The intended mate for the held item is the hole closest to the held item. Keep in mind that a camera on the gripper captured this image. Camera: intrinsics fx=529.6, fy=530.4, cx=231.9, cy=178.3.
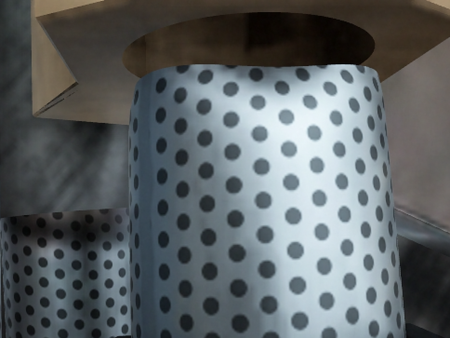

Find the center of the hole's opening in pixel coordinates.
(247, 61)
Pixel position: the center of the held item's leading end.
(253, 93)
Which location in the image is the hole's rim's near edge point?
(244, 12)
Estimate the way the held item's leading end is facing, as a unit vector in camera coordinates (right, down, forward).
[-0.05, -0.99, 0.11]
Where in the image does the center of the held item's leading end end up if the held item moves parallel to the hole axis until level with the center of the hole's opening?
(251, 50)
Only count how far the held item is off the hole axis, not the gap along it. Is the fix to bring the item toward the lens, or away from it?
Away from the lens, 7 mm.
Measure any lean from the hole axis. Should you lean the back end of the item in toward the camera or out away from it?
away
